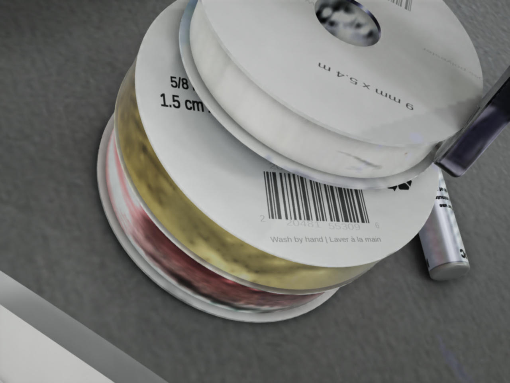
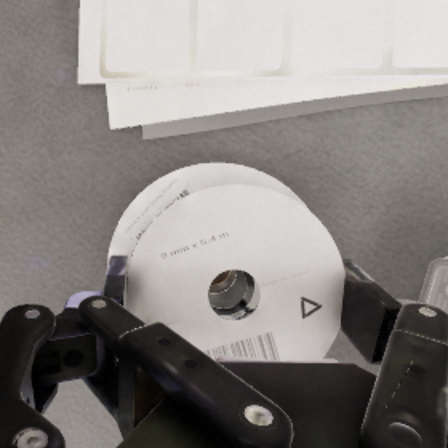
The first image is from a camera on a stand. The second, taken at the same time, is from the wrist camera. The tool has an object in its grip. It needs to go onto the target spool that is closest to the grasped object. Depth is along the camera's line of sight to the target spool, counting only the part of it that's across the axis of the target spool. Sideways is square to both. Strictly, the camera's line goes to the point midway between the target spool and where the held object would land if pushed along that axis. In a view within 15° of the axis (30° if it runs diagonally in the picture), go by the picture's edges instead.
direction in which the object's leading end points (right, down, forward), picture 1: [-0.35, 0.57, 0.75]
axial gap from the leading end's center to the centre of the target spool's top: 12.5 mm
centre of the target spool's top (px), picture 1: (300, 110)
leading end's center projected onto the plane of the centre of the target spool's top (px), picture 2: (220, 280)
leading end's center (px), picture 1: (318, 70)
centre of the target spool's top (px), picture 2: (213, 272)
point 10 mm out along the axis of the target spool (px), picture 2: (215, 275)
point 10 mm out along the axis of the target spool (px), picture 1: (316, 89)
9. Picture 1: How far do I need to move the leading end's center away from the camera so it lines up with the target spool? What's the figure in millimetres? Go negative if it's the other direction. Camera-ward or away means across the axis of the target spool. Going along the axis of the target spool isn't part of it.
-4.2
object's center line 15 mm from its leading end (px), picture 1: (342, 31)
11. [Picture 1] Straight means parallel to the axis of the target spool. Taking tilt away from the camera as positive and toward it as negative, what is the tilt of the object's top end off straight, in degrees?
+3°
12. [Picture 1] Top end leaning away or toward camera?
away
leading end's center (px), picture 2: (223, 285)
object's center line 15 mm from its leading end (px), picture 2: (231, 293)
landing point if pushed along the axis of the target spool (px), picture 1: (298, 96)
